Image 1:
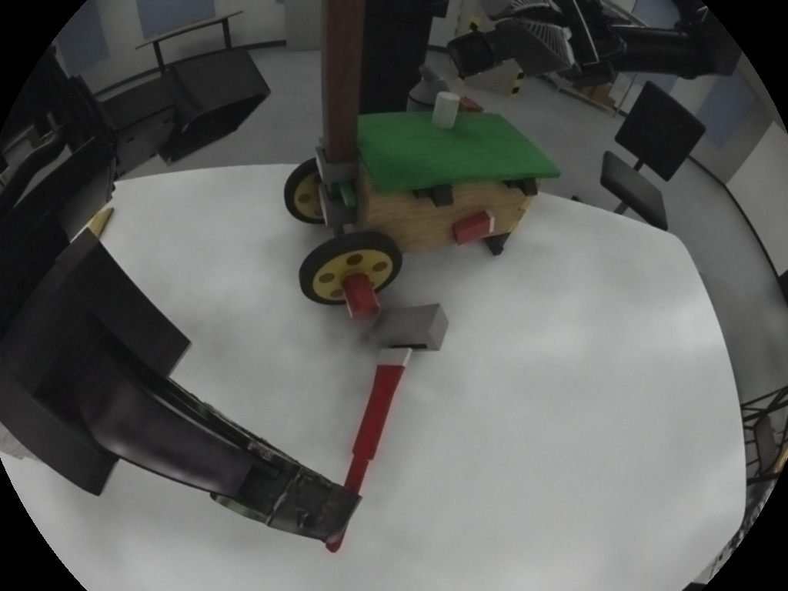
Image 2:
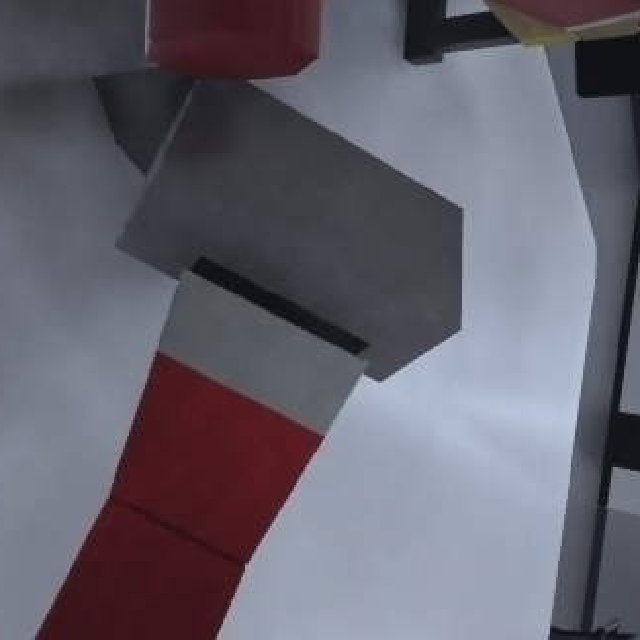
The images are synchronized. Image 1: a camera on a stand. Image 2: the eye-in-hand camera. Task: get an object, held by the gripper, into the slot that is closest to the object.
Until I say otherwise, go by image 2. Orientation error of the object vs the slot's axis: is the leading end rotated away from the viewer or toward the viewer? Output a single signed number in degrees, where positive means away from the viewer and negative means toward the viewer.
-14

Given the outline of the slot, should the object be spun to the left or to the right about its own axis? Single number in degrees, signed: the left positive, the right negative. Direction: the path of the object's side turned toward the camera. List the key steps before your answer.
Across its leading end, its midline runs from (182, 271) to (366, 365)
Matched to the slot, that would run from (186, 264) to (357, 369)
So it's rolled about 10° to the left
Final answer: -10

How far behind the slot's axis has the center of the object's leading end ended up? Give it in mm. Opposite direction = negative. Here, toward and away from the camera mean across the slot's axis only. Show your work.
Image 2: leading end at (274, 318), slot at (281, 308)
Image 1: leading end at (396, 349), slot at (407, 346)
Let g be the gap along the axis, d the offset away from image 2's camera, and s the offset to the right in image 2
s ≈ -0.6 mm
In image 2 it looks 1.5 mm out along the axis: 0.78 g + 0.62 d = 1.5
In image 1 it looks -6.4 mm across the axis (right is positive): 0.88 d + 0.48 s = -6.4
Solving: g = 7.4 mm, d = -6.9 mm
Final answer: -6.9

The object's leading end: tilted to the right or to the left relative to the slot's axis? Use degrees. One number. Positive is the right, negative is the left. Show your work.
Leading end at (274, 318)
30 mm back along its center line: (176, 531)
If it were straight, that would be at (223, 533)
The difference has a component of 48.9 px to the left
At about 8.87 px/mm, that's 48.9 / 8.87 = 5.5 mm
Its tail end leans asin(5.5 / 30) = 11° that way, so its leading end points to the right
Final answer: +11

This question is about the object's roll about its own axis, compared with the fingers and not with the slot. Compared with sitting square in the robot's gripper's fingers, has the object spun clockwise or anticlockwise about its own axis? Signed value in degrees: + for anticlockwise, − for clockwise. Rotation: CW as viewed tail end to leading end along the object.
+8

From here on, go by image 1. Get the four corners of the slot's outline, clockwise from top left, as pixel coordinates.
(388, 345), (425, 343), (428, 348), (391, 349)

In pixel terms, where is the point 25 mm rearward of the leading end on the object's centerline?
(384, 384)

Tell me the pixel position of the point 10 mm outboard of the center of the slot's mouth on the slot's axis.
(402, 358)

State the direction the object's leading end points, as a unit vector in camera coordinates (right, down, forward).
[0.28, -0.84, 0.46]

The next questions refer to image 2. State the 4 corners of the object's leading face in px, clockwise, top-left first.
(184, 266), (370, 362), (362, 368), (181, 275)

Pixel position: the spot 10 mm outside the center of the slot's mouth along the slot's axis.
(268, 363)

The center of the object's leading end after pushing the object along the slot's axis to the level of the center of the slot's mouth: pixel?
(283, 278)

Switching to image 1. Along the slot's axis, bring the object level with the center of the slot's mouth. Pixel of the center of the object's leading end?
(399, 340)
